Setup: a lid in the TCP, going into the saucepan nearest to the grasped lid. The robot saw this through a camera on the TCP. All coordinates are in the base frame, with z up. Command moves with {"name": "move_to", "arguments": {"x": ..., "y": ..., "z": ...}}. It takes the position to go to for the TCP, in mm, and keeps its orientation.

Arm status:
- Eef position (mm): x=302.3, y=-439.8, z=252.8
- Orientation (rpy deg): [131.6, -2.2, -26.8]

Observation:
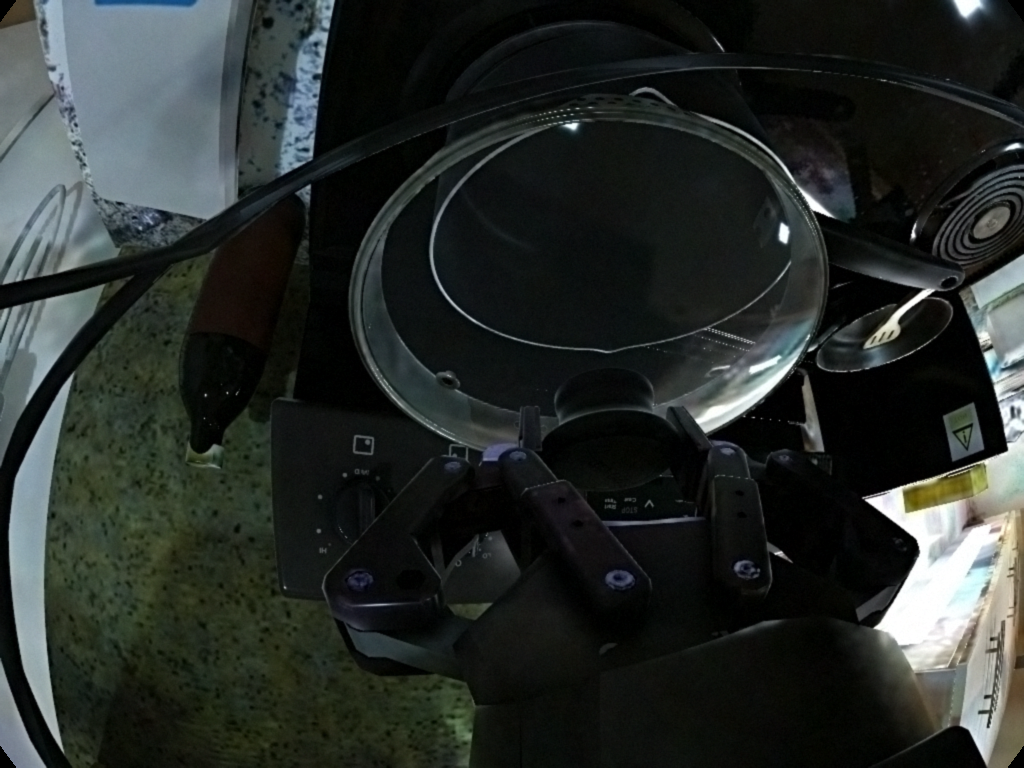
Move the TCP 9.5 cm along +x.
{"name": "move_to", "arguments": {"x": 397.3, "y": -439.8, "z": 252.8}}

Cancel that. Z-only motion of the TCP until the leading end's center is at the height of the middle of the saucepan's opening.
{"name": "move_to", "arguments": {"x": 302.3, "y": -439.8, "z": 217.2}}
